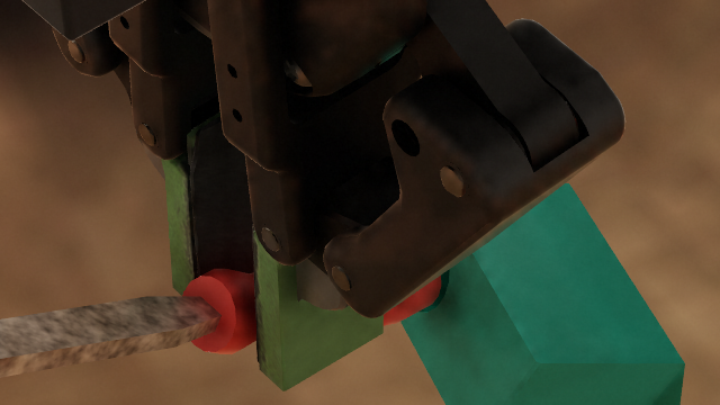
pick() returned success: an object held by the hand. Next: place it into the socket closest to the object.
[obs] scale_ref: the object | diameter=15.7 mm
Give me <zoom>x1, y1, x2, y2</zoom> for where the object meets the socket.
<zoom>370, 200, 540, 370</zoom>
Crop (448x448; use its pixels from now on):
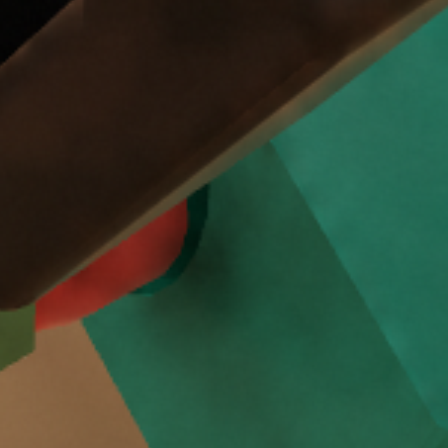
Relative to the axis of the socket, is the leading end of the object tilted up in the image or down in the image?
Up
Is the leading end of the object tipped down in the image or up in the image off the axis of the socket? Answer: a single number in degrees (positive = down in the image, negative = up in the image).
-7.0
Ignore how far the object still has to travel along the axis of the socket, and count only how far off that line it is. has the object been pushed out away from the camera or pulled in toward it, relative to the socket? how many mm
pulled in toward the camera, 4 mm
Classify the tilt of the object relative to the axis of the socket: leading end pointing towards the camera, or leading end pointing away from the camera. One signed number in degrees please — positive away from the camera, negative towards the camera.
14.1
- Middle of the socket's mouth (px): (141, 188)
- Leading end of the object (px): (126, 208)
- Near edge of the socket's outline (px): (210, 190)
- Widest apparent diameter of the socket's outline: 215 px
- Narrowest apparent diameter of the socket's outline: 133 px
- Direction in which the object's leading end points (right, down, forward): [0.63, -0.07, 0.77]
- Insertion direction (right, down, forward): [0.80, 0.05, 0.59]
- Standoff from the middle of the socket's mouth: 4 mm
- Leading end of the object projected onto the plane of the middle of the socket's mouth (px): (169, 209)
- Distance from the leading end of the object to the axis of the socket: 4 mm
